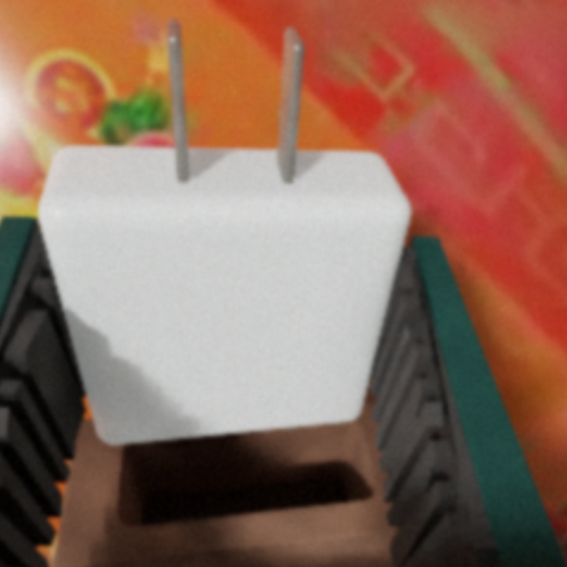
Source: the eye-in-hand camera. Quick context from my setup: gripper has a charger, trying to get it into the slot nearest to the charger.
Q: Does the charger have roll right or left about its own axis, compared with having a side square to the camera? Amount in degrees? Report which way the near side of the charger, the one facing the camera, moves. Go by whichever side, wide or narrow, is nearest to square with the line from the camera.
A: right, 5°
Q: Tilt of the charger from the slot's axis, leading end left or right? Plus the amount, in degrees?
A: left, 1°
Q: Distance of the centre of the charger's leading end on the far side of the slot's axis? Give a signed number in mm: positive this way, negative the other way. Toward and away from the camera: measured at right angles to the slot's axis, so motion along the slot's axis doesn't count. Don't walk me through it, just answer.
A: 8.2
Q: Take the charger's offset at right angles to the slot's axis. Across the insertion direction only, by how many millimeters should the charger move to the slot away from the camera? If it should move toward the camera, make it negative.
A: -8.2 mm
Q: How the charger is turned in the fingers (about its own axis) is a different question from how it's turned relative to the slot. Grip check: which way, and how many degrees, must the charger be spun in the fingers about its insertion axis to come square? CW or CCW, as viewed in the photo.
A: CW 6°
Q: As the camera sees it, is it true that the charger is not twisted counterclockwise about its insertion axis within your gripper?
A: No
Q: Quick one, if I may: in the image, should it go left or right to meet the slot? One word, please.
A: right
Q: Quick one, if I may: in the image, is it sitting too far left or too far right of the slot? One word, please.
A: left
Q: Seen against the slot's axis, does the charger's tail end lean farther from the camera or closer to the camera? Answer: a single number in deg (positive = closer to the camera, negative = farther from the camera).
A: -5
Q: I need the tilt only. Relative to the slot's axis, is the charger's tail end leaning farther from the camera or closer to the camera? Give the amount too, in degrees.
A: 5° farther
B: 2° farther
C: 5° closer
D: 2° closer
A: A
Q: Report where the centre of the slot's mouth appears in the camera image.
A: (250, 467)
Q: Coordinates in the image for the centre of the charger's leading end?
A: (233, 402)
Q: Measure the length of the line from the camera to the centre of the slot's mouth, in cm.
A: 10.6 cm
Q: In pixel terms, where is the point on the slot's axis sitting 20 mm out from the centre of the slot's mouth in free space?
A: (251, 406)
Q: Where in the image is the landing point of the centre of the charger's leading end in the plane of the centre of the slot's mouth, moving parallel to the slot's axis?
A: (234, 429)
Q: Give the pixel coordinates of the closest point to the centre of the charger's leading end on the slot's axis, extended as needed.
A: (250, 442)
